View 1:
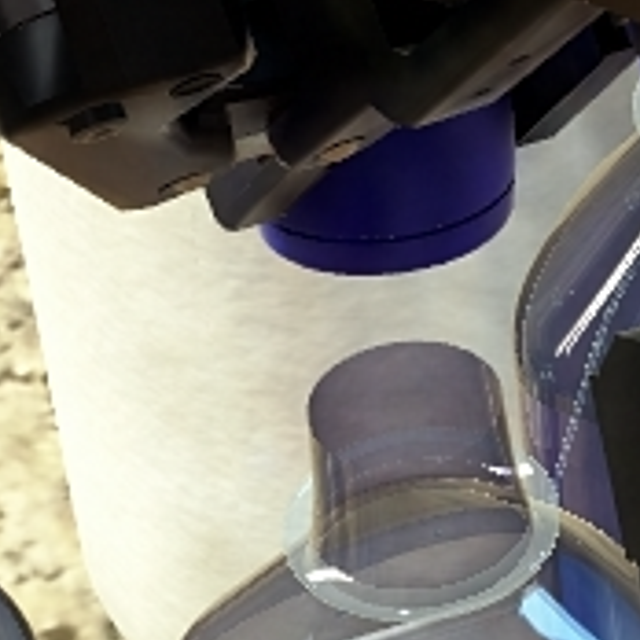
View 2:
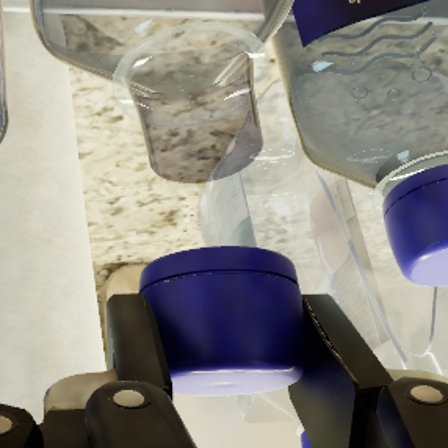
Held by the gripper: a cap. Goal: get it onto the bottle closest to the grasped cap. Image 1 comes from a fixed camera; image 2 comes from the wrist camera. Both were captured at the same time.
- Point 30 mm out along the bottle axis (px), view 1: (377, 198)
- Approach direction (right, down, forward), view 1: [0.06, 0.73, 0.68]
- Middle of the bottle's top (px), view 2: (205, 152)
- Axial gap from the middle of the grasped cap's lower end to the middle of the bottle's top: 24.7 mm
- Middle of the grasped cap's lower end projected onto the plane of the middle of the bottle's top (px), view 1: (408, 384)
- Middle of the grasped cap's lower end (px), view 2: (216, 269)
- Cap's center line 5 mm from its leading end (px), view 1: (382, 178)
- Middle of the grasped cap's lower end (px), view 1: (386, 218)
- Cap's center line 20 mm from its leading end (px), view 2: (223, 374)
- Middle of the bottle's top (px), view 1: (405, 403)
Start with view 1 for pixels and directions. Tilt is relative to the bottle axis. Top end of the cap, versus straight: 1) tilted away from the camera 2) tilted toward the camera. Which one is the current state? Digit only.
1
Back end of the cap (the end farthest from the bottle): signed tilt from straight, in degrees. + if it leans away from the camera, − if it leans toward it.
11°
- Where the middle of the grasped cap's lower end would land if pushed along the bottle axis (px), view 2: (195, 161)
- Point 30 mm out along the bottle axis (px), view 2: (233, 287)
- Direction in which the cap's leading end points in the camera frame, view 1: [0.07, 0.85, 0.53]
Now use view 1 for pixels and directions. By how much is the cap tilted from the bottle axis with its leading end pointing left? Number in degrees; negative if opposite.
1
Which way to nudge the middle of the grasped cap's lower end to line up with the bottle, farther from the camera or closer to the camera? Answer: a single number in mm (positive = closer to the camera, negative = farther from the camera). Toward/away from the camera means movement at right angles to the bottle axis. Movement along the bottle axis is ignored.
3.2
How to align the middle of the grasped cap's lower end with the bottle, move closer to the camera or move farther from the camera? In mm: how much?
Closer, 3.2 mm
